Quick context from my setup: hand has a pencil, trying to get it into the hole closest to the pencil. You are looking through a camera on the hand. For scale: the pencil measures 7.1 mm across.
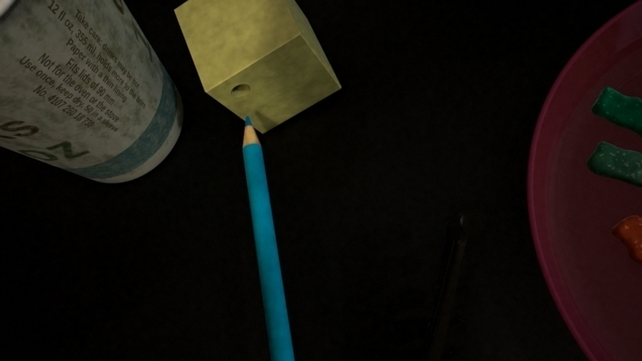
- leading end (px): (247, 116)
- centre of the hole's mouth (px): (240, 90)
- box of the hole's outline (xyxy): [230, 83, 250, 97]
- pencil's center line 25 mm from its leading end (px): (255, 172)
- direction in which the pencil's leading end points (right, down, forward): [-0.18, -0.88, 0.45]
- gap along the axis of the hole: 7.0 mm
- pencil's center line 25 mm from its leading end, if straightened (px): (269, 171)
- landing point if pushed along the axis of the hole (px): (241, 101)
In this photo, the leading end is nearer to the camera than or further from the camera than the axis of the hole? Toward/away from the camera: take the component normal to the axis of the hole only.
further
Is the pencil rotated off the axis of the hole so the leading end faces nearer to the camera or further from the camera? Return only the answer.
further
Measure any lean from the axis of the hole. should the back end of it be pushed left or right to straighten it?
right
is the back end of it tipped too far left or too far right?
left
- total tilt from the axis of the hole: 12°
